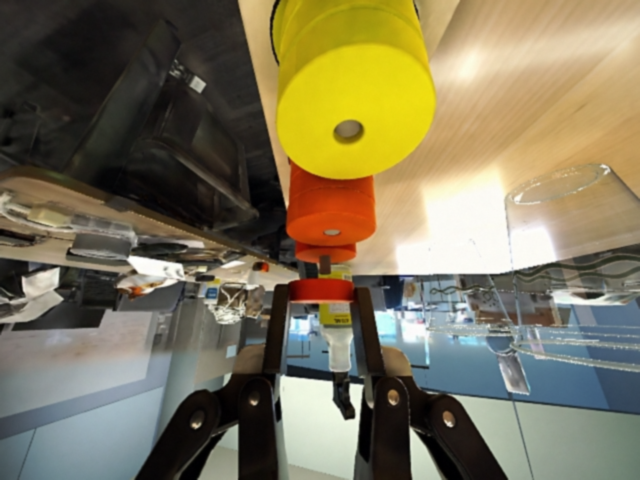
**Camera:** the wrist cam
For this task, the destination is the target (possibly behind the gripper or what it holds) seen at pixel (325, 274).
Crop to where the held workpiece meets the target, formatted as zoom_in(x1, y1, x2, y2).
zoom_in(280, 240, 380, 340)
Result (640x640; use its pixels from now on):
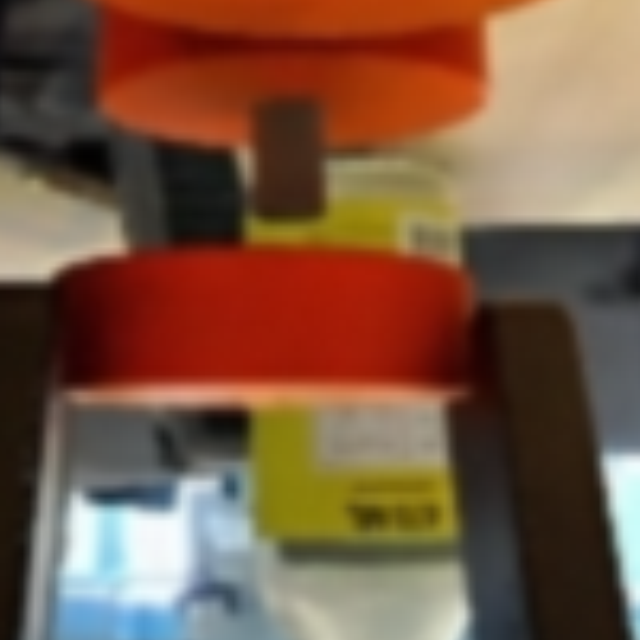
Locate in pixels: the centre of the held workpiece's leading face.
(261, 277)
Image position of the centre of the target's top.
(289, 217)
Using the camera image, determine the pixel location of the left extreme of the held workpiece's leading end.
(53, 277)
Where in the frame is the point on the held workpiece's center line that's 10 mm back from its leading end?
(261, 394)
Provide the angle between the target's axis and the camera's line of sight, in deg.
81 deg
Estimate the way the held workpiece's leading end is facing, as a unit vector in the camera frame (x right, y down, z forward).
[0.00, -0.94, 0.33]
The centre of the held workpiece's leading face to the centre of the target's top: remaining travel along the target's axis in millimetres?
5.7 mm
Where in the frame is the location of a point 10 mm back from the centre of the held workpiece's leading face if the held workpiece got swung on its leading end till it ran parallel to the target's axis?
(261, 394)
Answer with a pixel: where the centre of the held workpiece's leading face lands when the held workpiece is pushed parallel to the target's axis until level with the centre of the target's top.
(260, 213)
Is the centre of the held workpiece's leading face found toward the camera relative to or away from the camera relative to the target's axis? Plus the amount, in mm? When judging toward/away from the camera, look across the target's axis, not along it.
Can't tell exactly from this view: somewhere between 9.0 mm toward and 6.0 mm away. I'd look again from closer, or from another side.
